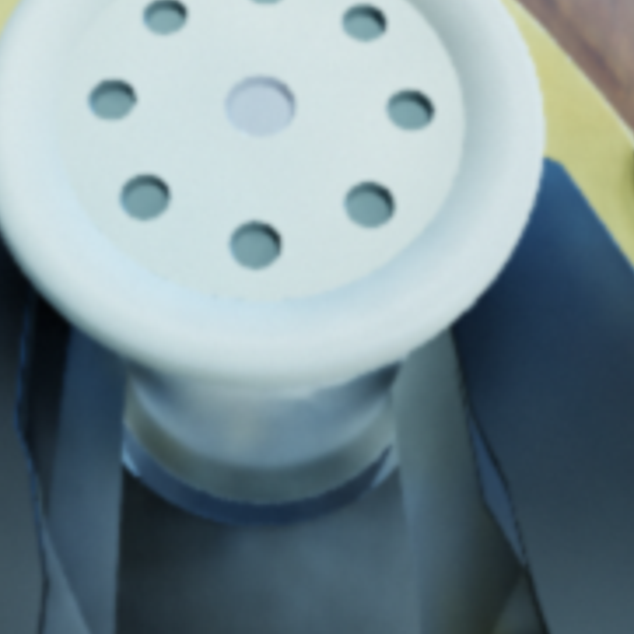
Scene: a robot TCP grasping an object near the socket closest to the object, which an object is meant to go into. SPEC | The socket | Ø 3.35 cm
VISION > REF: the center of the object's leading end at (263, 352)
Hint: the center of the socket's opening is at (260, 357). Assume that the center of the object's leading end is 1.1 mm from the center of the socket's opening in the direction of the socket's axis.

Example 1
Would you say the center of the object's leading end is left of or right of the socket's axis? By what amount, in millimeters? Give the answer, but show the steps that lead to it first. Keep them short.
Leading end at (263, 352), socket at (260, 357)
Gap along the axis ≈ 1.1 mm
Pushed straight in, it lands at (263, 355)
Its miss has a component of 2.8 px right
Scale that way ≈ 10.38 px/mm
Offset = 2.8 / 10.38 = 0.3 mm
=> right, 0.3 mm
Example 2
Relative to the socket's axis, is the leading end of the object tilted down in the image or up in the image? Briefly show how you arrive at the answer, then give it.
Leading end at (263, 352)
30 mm back along its center line: (261, 236)
If it were straight, that would be at (271, 251)
The difference has a component of 14.8 px up in the image
At about 13.55 px/mm, that's 14.8 / 13.55 = 1.1 mm
Its rear end leans asin(1.1 / 30) = 2° that way, so its leading end points down in the image
=> down
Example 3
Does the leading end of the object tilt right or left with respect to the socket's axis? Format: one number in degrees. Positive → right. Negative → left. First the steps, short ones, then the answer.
Leading end at (263, 352)
30 mm back along its center line: (261, 236)
If it were straight, that would be at (271, 251)
The difference has a component of 10.1 px left
At about 14.68 px/mm, that's 10.1 / 14.68 = 0.7 mm
Its rear end leans asin(0.7 / 30) = 1° that way, so its leading end points right
=> +1
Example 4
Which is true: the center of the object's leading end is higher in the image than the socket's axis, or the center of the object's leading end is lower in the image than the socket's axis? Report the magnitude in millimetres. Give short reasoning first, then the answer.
Leading end at (263, 352), socket at (260, 357)
Gap along the axis ≈ 1.1 mm
Pushed straight in, it lands at (263, 355)
Its miss has a component of 2.6 px up in the image
Scale that way ≈ 9.77 px/mm
Offset = 2.6 / 9.77 = 0.3 mm
=> higher, 0.3 mm
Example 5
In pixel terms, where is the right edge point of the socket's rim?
(432, 359)
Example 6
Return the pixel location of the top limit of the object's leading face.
(267, 213)
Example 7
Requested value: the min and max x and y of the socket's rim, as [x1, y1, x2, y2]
[87, 202, 432, 525]
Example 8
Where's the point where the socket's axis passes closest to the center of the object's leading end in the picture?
(260, 355)
